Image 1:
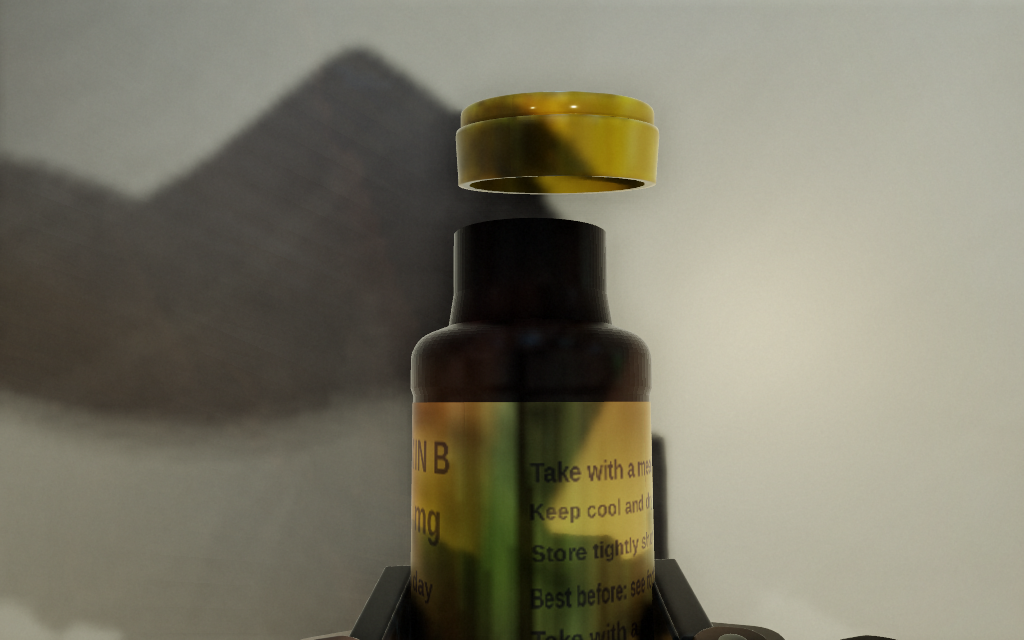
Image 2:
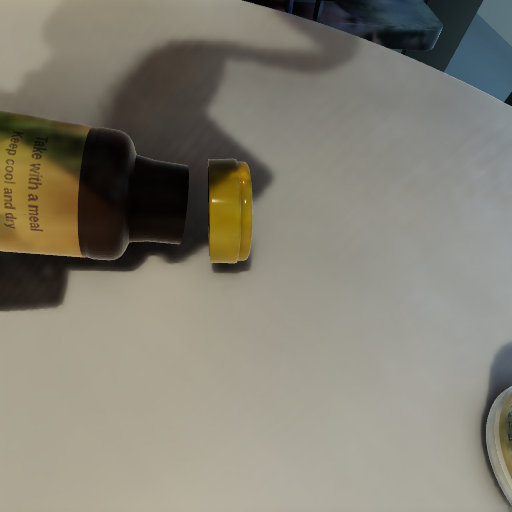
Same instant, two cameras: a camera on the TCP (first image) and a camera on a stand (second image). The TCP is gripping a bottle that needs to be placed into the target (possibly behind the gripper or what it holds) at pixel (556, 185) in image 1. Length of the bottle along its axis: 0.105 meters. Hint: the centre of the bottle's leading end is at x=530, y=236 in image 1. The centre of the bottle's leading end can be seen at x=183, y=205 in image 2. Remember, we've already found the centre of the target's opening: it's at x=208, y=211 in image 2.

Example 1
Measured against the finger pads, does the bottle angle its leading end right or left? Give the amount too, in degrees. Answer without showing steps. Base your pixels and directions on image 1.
2 deg right

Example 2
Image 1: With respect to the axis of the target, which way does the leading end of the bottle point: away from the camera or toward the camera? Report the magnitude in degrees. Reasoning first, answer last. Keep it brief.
If it were straight, the bottle would be seen about 88° from end-on
It's seen about 77° from end-on
Its back end leans 88 - 77 = 11° toward the camera, so its leading end points away from the camera
=> 11 deg away

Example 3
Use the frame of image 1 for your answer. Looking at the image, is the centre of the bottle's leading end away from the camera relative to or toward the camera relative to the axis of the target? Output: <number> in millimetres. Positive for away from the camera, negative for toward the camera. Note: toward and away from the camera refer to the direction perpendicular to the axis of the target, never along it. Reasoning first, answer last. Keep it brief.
Image 1: leading end at x=530, y=236, target at x=556, y=185
Image 2: leading end at x=183, y=205, target at x=208, y=211
Let g be the gap along the axis, d the offset away from image 1's camera, and s the offset to the right in image 1
s ≈ -5.5 mm
In image 1 it looks 10.5 mm out along the axis: 1.0 g + 0.09 d = 10.5
In image 2 it looks -2.7 mm across the axis (down is positive): 0.65 d + 0.76 s = -2.7
Solving: g = 10.3 mm, d = 2.3 mm
=> 2.3

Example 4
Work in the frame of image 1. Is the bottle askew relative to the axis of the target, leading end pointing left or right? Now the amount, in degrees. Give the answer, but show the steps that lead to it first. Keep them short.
Leading end at x=530, y=236
50 mm back along its center line: x=531, y=476
If it were straight, that would be at x=530, y=467
The difference has a component of 2.3 px right
At about 4.75 px/mm, that's 2.3 / 4.75 = 0.5 mm
Its back end leans asin(0.5 / 50) = 1° that way, so its leading end points left
=> 1 deg left

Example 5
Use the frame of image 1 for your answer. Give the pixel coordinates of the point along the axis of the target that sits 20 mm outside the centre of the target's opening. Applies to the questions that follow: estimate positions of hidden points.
x=556, y=282

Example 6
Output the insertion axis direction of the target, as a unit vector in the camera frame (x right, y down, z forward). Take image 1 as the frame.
[0.00, -1.00, -0.08]

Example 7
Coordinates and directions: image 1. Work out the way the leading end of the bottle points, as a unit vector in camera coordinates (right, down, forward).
[0.00, -0.99, 0.11]

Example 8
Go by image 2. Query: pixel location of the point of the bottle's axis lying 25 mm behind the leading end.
x=117, y=197

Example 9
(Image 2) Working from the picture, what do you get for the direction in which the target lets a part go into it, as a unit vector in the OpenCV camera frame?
[0.99, -0.02, 0.14]

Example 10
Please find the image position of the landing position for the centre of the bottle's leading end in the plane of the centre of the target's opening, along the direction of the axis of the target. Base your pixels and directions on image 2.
x=208, y=205

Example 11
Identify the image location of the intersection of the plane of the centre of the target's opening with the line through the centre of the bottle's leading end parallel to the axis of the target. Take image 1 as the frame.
x=529, y=187
